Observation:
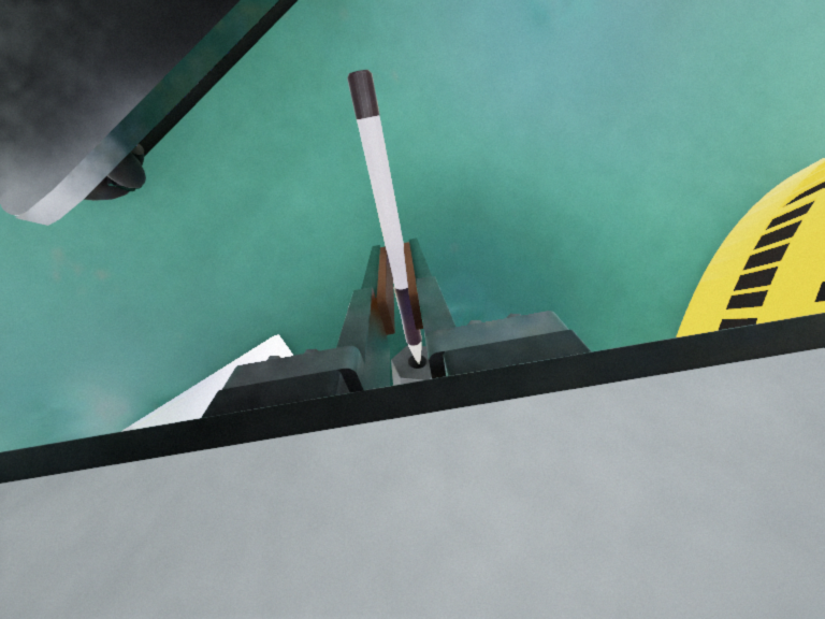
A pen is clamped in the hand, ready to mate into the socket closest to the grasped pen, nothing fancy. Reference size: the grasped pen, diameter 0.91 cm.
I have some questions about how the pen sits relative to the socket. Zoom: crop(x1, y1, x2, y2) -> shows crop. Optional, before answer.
crop(360, 310, 470, 420)
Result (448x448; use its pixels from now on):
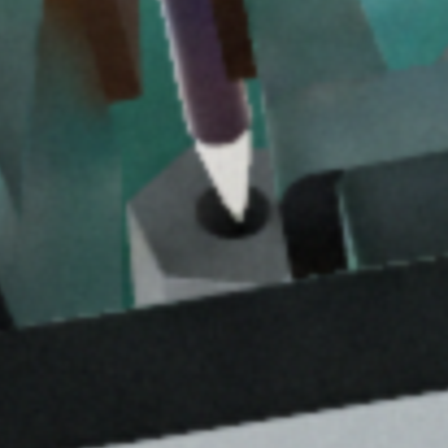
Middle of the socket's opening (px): (233, 210)
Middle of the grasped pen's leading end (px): (240, 221)
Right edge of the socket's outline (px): (272, 209)
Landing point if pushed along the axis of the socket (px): (240, 226)

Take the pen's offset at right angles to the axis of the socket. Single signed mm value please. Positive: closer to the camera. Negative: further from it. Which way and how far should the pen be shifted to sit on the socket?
-4

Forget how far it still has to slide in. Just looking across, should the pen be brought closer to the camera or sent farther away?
farther away

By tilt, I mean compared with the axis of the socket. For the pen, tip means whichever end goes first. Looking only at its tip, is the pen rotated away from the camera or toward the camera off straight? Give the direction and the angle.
Away from the camera, 2°

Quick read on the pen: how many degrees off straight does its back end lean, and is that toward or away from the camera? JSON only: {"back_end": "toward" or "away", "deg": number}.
{"back_end": "toward", "deg": 2}

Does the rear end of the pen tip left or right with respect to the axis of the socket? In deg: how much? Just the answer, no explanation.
Left, 8 degrees
